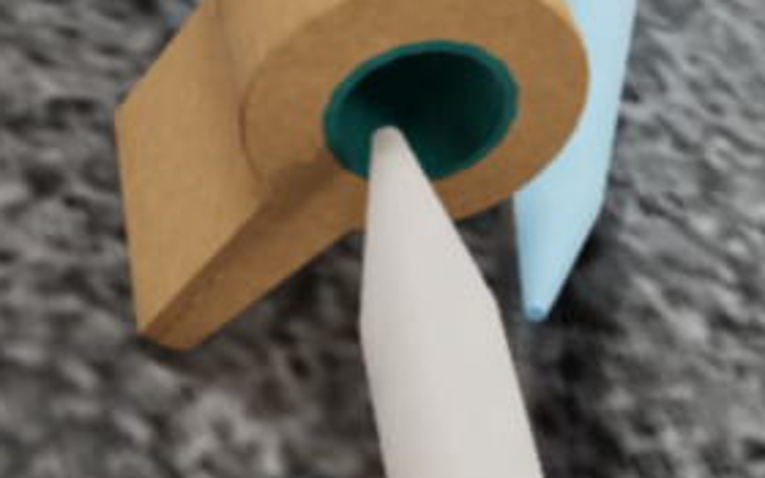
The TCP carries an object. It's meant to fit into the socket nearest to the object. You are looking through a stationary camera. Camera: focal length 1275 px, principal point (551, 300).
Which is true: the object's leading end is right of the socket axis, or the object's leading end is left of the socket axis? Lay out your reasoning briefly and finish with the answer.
Leading end at (386, 136), socket at (421, 116)
Gap along the axis ≈ 1.8 mm
Pushed straight in, it lands at (383, 123)
Its miss has a component of 39.1 px left
Scale that way ≈ 9.67 px/mm
Offset = 39.1 / 9.67 = 4.0 mm
Answer: Left
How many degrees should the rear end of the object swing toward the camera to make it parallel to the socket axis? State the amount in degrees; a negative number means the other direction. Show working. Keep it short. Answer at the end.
If it were straight, the object would be seen about 47° from end-on
It's seen about 53° from end-on
Its rear end leans 53 - 47 = 6° away from the camera, so its leading end points toward the camera
Answer: 6
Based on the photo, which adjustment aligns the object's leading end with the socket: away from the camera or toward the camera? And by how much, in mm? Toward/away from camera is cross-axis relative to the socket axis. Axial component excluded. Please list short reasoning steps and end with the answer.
Leading end at (386, 136), socket at (421, 116)
Gap along the axis ≈ 1.8 mm
Pushed straight in, it lands at (383, 123)
Its miss has a component of 3.9 px toward the camera
Scale that way ≈ 6.72 px/mm
Offset = 3.9 / 6.72 = 0.6 mm
Answer: Away, 0.6 mm
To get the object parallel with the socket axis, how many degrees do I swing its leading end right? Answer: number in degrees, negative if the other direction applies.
-2
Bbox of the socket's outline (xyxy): [335, 50, 505, 177]
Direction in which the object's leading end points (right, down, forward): [-0.24, -0.85, 0.47]
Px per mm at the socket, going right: 9.6
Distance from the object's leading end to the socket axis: 4.1 mm
